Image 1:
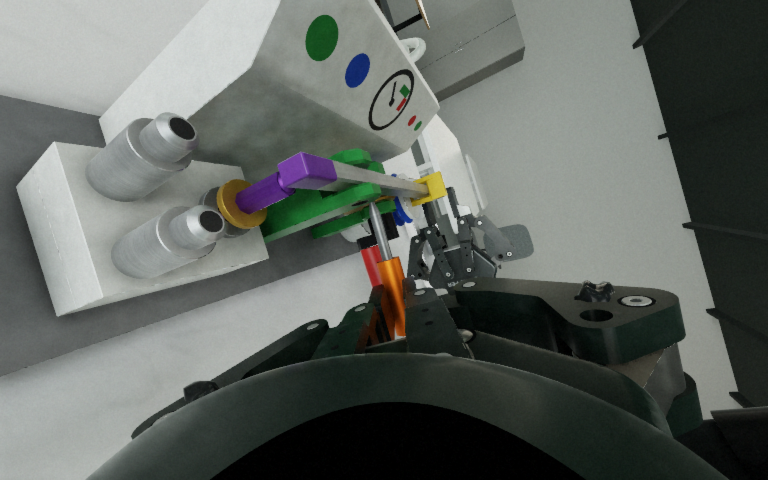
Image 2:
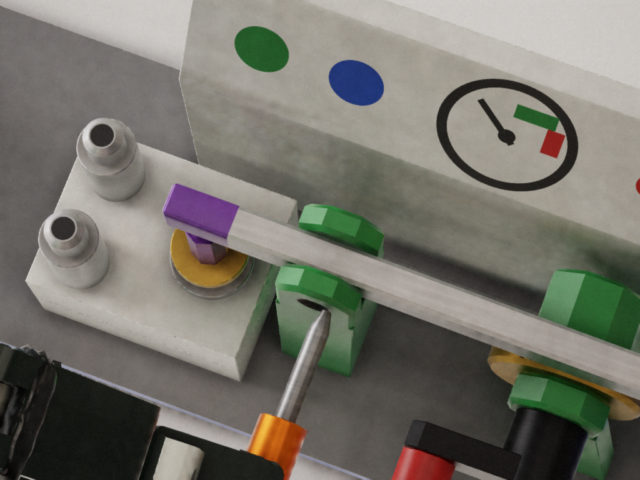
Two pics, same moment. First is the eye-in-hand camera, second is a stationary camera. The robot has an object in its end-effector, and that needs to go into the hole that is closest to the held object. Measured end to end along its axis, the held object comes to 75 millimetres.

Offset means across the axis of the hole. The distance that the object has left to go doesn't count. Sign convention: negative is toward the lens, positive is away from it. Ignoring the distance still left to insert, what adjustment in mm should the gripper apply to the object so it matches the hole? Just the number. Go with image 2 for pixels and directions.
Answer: 4.9
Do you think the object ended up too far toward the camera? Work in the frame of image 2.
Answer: Yes
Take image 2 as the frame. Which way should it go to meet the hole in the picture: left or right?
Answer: Left
